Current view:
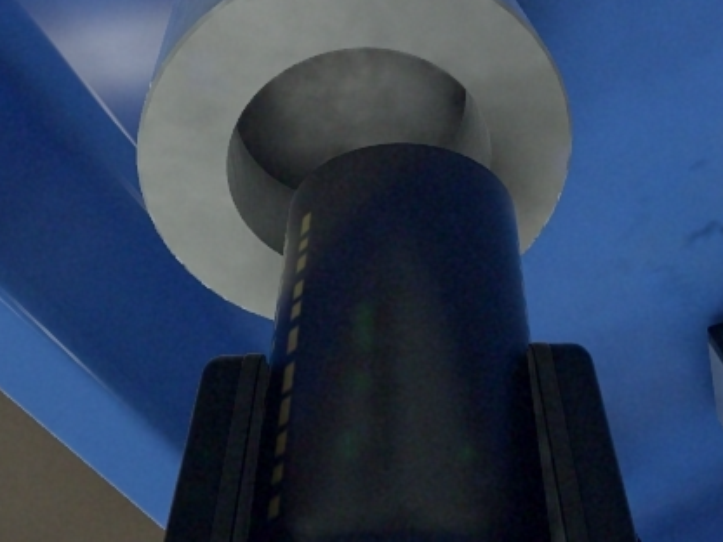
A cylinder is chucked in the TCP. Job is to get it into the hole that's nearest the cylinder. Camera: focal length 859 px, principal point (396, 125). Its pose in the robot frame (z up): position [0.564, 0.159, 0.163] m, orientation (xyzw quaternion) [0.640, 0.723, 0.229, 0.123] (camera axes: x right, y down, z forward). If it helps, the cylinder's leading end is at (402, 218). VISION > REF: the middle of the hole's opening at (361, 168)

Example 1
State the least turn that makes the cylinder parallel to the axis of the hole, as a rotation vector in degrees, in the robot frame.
[-5, -14, 0]
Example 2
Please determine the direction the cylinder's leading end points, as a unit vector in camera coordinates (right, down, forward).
[0.01, -0.68, 0.73]
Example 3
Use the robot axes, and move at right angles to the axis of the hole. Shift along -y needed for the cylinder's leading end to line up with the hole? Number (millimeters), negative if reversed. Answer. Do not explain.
5.9
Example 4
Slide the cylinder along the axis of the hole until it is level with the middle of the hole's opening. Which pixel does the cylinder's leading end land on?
(398, 200)
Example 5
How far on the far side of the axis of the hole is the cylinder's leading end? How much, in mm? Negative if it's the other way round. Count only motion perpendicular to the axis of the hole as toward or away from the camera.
6.3
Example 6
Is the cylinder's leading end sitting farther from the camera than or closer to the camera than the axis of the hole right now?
farther
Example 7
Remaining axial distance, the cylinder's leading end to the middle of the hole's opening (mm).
4.3 mm
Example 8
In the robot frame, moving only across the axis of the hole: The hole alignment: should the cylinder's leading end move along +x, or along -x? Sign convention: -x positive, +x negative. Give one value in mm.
4.8
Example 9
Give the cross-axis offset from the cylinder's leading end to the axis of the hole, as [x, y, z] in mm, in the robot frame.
[-4.8, -5.9, 0.0]
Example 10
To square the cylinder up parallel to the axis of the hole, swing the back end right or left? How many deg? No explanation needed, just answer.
right, 9°
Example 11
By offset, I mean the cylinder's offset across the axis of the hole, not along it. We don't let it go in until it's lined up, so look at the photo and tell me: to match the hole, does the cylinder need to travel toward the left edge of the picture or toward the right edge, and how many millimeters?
Toward the left edge, 4.3 mm
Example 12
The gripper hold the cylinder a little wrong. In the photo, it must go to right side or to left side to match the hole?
Left side
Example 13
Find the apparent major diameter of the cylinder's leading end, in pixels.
225 px
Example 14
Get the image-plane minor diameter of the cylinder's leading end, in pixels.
149 px
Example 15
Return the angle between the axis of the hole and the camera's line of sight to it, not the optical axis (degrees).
33°
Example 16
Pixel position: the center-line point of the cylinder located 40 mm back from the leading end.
(400, 519)
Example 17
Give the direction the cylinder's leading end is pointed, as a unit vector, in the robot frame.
[-0.25, 0.09, -0.96]
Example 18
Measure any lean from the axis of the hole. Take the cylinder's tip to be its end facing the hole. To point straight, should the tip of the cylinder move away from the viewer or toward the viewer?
away
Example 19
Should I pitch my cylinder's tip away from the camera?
Yes.
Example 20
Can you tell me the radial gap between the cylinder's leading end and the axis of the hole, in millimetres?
7.6 mm
